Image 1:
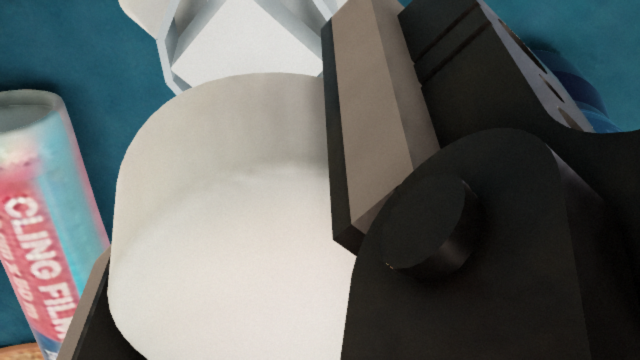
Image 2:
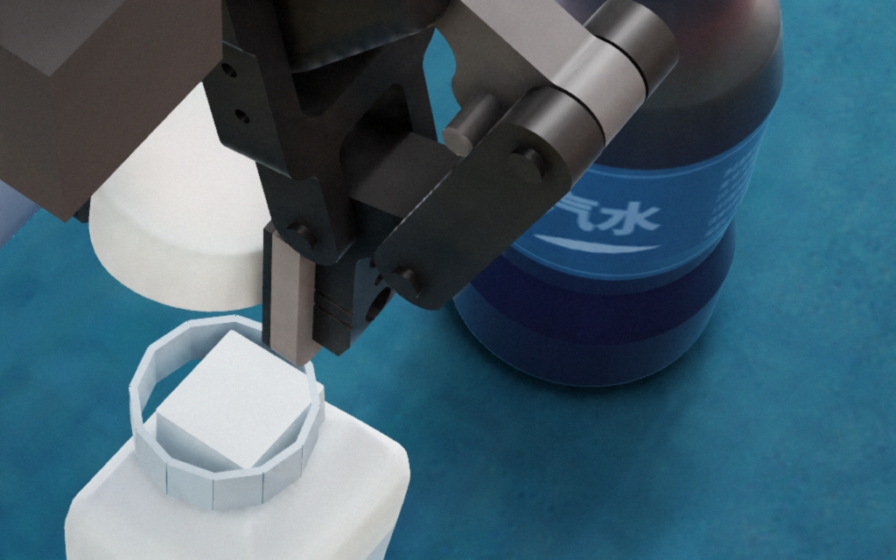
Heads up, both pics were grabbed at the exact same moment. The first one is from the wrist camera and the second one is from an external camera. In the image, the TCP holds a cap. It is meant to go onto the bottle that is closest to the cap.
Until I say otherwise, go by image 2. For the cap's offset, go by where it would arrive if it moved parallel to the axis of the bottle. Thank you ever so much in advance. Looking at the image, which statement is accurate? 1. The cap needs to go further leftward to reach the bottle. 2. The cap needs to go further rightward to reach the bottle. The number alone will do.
2

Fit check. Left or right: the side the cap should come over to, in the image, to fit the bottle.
Right

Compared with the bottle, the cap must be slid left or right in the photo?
Right

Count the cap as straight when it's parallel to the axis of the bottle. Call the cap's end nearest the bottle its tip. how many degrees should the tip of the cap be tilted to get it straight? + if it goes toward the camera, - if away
-7°

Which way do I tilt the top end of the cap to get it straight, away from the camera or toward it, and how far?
Toward the camera, 7 degrees

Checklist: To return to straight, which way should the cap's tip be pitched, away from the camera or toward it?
The tip should be pitched 7° away from the camera.

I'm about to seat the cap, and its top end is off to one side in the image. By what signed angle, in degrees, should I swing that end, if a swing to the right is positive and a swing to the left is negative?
-6°

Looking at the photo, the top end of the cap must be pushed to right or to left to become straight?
left

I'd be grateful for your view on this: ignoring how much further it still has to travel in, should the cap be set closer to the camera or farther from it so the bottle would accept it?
closer

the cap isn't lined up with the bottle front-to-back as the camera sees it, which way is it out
back, away from the camera

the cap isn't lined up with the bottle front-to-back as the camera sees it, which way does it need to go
forward, toward the camera
